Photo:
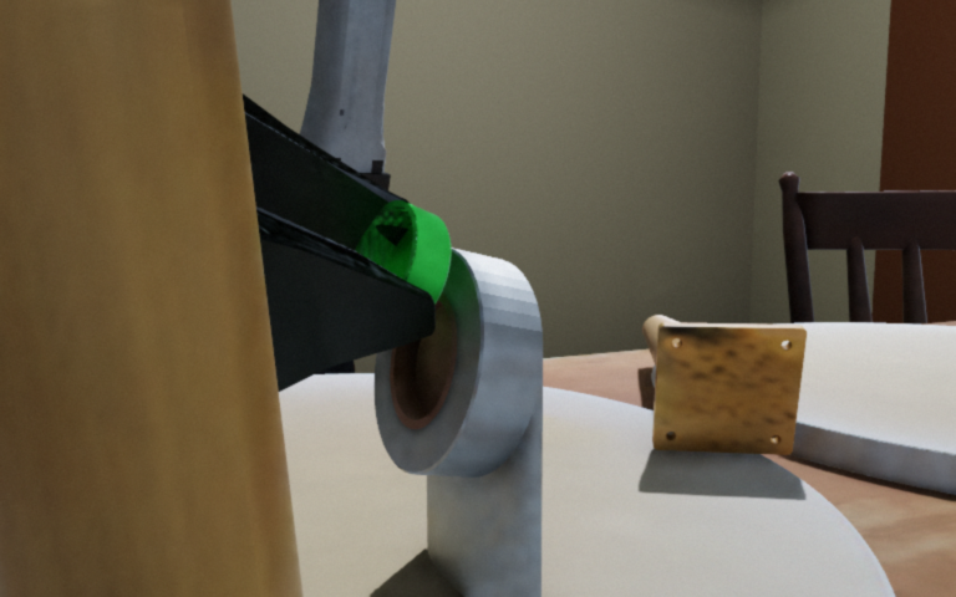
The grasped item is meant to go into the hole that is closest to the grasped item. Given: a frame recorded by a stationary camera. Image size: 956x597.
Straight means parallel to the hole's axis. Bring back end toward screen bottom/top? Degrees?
Toward screen bottom, 6.3°
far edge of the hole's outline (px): (395, 350)
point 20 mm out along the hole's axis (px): (352, 348)
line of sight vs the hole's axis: 63.2 degrees
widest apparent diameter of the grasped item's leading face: 120 px
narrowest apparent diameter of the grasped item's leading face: 60 px
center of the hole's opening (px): (420, 357)
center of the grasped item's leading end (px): (417, 273)
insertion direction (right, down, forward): [0.85, 0.17, 0.51]
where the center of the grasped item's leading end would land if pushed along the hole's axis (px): (435, 276)
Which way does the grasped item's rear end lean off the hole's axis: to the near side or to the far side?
near side
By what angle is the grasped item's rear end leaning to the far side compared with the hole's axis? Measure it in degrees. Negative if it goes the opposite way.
-5.0
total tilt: 8.0 degrees
